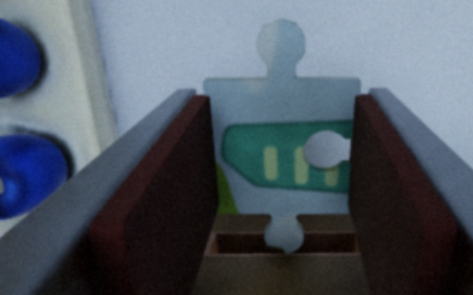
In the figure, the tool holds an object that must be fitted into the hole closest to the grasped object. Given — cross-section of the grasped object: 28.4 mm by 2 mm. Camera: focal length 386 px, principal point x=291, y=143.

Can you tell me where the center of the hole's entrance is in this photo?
x=285, y=243

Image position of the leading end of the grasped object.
x=284, y=250

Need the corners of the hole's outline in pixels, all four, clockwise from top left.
x=215, y=233, x=356, y=232, x=360, y=253, x=209, y=253

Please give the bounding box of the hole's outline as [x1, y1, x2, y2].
[209, 232, 360, 253]

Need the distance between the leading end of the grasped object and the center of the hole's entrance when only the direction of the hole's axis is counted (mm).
0.6 mm

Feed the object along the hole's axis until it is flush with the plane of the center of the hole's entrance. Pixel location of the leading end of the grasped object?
x=284, y=252

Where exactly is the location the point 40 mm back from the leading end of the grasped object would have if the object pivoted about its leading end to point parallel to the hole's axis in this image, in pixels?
x=279, y=73

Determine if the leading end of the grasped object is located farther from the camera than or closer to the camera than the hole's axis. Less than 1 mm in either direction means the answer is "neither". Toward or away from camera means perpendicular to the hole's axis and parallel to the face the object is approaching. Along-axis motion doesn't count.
closer

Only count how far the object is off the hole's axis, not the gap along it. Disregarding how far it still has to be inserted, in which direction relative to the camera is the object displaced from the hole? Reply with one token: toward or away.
toward

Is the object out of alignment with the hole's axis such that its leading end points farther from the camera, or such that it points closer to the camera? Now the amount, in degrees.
closer, 2°

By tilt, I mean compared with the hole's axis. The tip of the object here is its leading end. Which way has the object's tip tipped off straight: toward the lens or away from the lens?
Toward the lens, by 2°.
